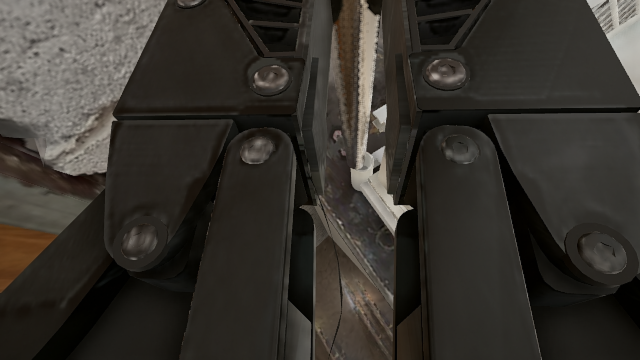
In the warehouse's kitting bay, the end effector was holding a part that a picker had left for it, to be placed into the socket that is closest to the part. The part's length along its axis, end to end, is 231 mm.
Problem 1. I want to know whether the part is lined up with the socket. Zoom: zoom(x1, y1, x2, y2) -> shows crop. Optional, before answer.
zoom(300, 100, 400, 200)
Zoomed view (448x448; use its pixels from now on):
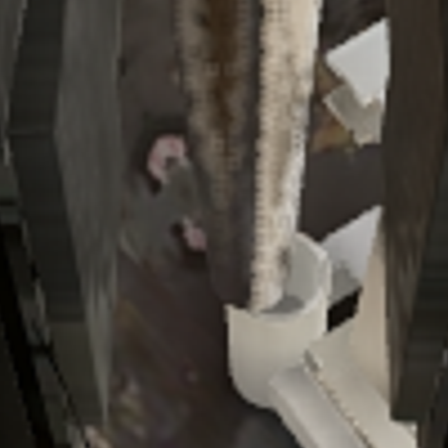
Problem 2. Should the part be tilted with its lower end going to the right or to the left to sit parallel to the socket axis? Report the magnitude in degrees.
0 degrees
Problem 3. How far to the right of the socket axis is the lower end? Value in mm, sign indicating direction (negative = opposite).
-5.2
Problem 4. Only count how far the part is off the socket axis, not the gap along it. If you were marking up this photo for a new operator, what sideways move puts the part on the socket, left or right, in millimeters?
Right, 5.2 mm
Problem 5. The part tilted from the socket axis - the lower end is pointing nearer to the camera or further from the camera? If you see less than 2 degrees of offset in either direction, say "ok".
further
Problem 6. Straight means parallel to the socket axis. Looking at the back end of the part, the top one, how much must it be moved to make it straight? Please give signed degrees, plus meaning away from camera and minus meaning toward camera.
+11°
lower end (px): (250, 271)
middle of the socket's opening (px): (277, 275)
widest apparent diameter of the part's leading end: 81 px
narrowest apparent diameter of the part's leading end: 78 px
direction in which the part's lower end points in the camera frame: [0.11, 0.15, 0.98]
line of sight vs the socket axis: 23 degrees
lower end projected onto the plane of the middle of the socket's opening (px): (250, 275)
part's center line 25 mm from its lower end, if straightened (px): (249, 215)
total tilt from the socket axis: 11 degrees
